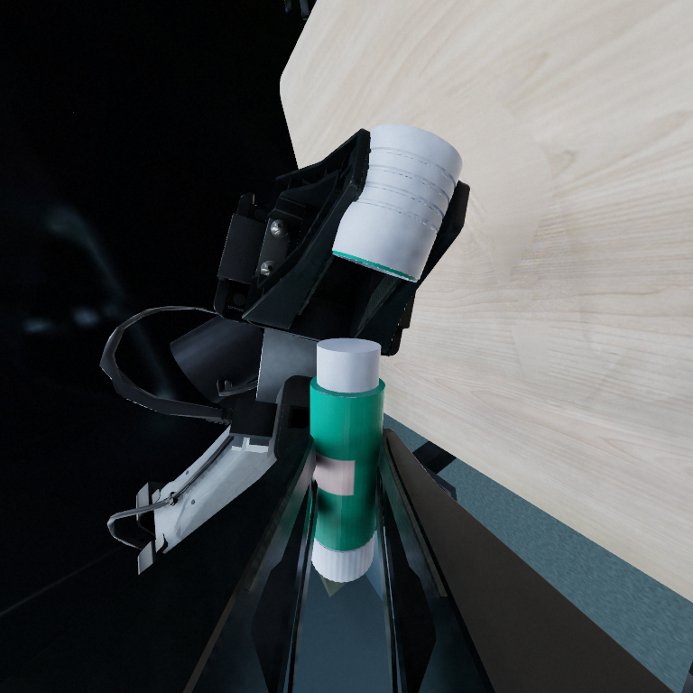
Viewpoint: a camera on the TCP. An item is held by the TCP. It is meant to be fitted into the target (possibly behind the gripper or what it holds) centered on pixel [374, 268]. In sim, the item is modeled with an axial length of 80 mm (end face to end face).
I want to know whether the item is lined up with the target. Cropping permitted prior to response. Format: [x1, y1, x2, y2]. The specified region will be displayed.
[90, 130, 480, 520]
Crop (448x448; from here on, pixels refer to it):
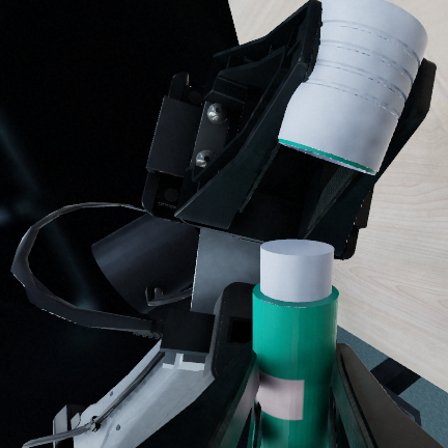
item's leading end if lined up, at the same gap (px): (295, 250)
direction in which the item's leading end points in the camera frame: [0.03, -0.97, -0.23]
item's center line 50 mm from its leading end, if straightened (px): (246, 394)
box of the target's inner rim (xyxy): [283, 144, 369, 173]
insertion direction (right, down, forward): [0.31, -0.91, -0.26]
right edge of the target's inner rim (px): (369, 173)
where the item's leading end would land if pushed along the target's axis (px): (327, 159)
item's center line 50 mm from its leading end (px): (292, 405)

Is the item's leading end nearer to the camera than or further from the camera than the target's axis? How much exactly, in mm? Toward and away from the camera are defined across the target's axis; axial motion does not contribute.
Can't tell exactly from this view: probably between 13.0 mm nearer and 17.0 mm further. I'd look again from closer, or from another side.
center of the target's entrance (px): (326, 158)

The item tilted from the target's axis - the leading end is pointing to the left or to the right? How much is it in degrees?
left, 17 deg

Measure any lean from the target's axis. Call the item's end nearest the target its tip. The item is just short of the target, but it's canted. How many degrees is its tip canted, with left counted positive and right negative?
+17°
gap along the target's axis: 23.9 mm

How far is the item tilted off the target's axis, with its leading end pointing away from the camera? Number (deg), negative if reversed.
1

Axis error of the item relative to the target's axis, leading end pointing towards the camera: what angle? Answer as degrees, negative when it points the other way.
-1

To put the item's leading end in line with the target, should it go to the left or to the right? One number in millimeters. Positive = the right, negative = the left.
-0.2

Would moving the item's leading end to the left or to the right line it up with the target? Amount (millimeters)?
left, 0.2 mm

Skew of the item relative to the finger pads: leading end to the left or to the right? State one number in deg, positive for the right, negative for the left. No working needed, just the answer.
1
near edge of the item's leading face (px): (294, 255)
